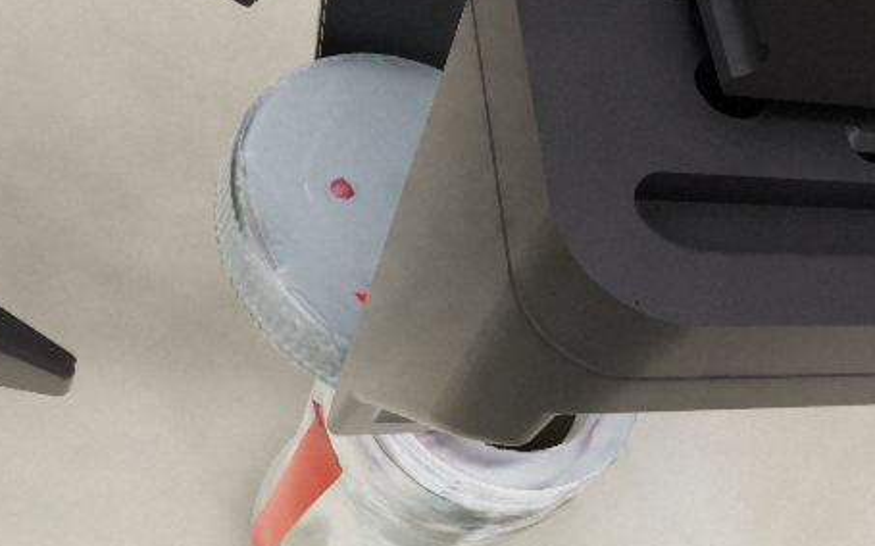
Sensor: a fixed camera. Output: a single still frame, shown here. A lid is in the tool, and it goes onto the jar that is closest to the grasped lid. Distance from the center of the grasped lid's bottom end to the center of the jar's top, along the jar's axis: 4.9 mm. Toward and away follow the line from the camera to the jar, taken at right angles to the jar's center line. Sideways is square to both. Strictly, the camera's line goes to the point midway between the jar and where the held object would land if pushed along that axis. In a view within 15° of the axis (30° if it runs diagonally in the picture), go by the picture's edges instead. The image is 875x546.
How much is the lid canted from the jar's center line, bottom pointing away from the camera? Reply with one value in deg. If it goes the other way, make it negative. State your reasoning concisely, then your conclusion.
If it were straight, the lid would be seen about 35° from end-on
It's seen about 39° from end-on
Its top leans 39 - 35 = 4° away from the camera, so its bottom points towards the camera
Answer: -4
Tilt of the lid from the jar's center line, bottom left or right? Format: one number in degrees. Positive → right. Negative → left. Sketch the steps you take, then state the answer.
Bottom at x=398, y=242
10 mm back along its center line: x=426, y=206
If it were straight, that would be at x=417, y=205
The difference has a component of 7.4 px right
At about 7.43 px/mm, that's 7.4 / 7.43 = 1.0 mm
Its top leans asin(1.0 / 10) = 6° that way, so its bottom points left
Answer: -6
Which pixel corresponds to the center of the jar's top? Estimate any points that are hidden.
x=513, y=348
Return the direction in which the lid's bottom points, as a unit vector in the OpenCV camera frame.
[-0.47, 0.41, 0.78]
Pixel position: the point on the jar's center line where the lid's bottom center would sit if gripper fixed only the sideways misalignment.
x=526, y=335
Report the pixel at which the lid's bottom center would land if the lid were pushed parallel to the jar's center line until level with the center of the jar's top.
x=389, y=259
